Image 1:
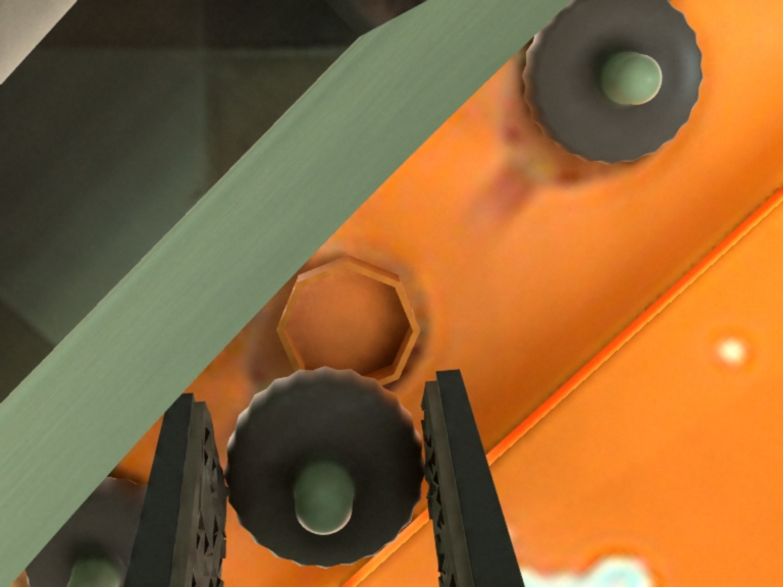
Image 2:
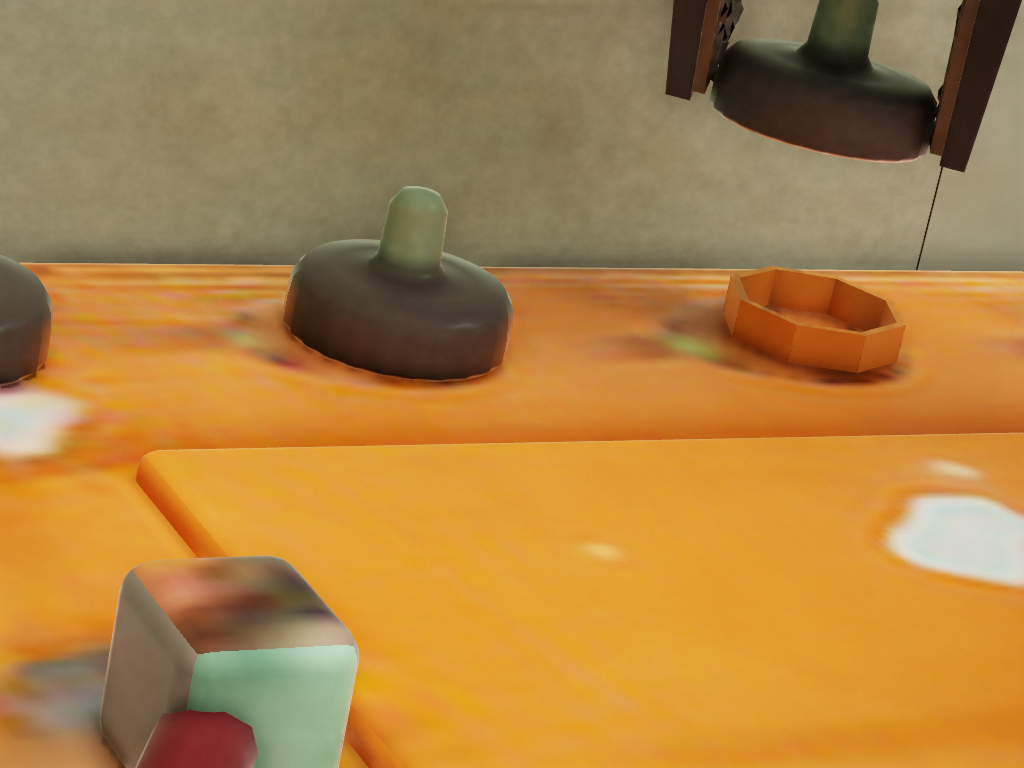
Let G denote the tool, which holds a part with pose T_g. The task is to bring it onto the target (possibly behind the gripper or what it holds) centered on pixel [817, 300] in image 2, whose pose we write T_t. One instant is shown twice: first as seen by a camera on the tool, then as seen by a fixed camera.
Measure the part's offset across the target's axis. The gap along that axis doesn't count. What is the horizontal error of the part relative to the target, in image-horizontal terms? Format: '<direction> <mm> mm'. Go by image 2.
left 6.5 mm
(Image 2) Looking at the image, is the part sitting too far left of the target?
Yes
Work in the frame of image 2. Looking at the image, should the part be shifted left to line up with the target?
No
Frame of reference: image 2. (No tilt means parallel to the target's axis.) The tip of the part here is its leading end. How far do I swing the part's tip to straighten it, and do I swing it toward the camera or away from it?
4°, away from the camera
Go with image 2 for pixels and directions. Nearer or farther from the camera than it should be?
nearer
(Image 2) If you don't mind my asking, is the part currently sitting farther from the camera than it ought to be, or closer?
closer
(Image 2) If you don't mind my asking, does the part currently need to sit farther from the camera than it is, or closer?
farther
